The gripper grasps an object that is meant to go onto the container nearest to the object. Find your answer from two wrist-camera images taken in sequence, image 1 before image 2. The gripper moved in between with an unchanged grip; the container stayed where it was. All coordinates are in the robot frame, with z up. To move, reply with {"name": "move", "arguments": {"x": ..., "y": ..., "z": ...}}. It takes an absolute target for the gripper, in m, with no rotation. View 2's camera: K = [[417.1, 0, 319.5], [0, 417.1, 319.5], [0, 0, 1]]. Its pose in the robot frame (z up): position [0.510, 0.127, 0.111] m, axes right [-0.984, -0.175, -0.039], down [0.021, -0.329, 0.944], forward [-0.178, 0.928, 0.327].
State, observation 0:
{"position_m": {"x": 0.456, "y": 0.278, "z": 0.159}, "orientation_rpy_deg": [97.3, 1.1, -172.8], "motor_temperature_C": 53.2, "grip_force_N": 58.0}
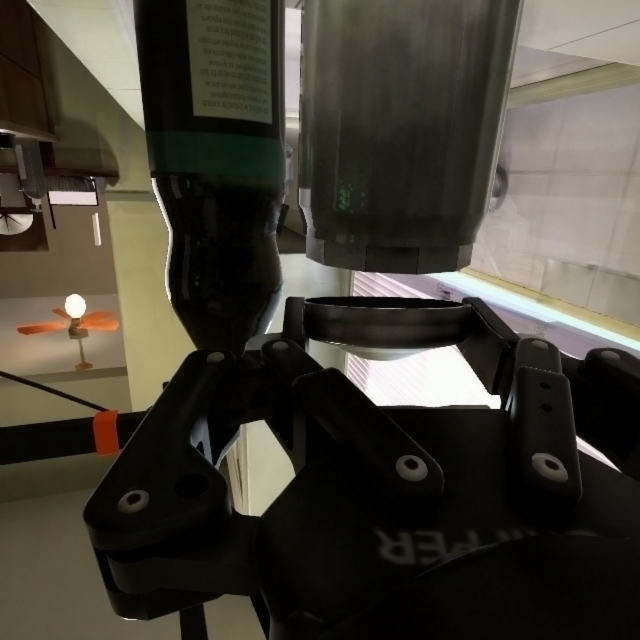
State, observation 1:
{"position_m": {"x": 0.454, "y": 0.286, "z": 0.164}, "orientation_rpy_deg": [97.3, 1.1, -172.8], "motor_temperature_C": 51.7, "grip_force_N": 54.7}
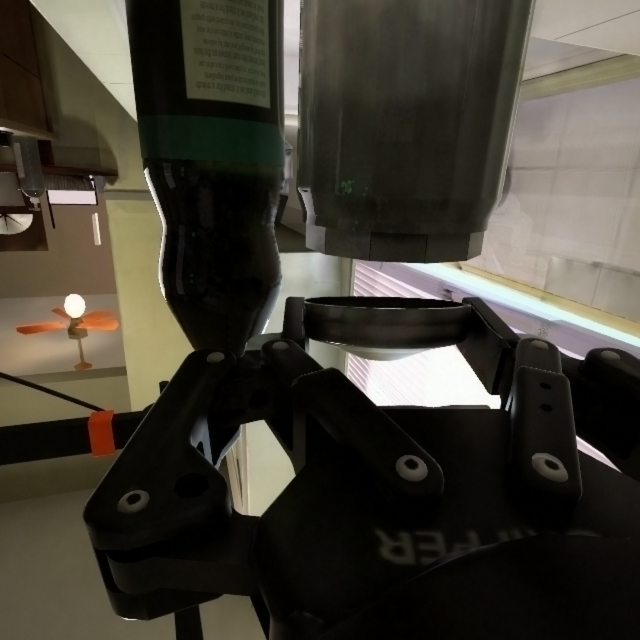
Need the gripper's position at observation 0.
{"x": 0.456, "y": 0.278, "z": 0.159}
